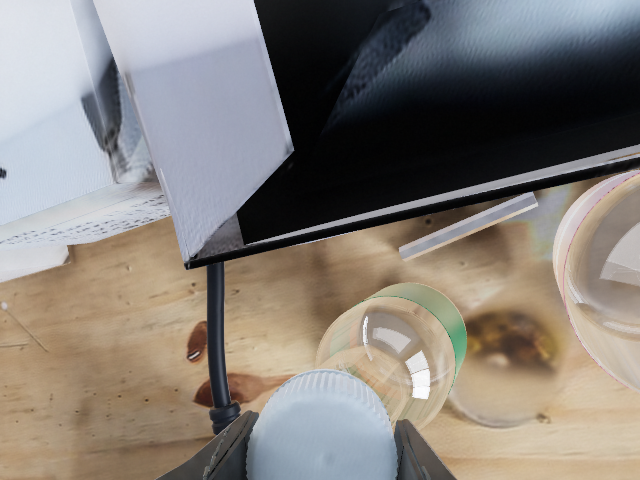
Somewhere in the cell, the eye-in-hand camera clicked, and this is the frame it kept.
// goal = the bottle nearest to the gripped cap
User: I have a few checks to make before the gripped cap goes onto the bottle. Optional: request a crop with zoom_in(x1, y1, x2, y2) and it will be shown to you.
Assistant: zoom_in(190, 250, 420, 480)
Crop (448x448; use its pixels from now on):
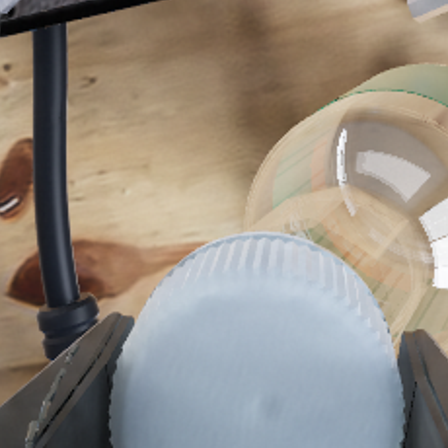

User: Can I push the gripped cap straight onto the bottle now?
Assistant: No. Swing the gripped cap's tail end 16° left and 7° down in the image, pivoting on its leading end. Then push it straight on.
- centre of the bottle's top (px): (301, 313)
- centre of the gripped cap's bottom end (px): (262, 361)
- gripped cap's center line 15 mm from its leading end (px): (257, 397)
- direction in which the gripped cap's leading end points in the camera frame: [0.04, 0.05, 1.00]
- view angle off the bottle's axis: 25°

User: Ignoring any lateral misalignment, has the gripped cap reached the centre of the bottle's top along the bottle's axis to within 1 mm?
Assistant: no
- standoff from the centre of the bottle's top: 17 mm
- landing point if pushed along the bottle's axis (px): (300, 316)
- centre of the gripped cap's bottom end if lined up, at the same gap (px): (263, 357)
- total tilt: 18°
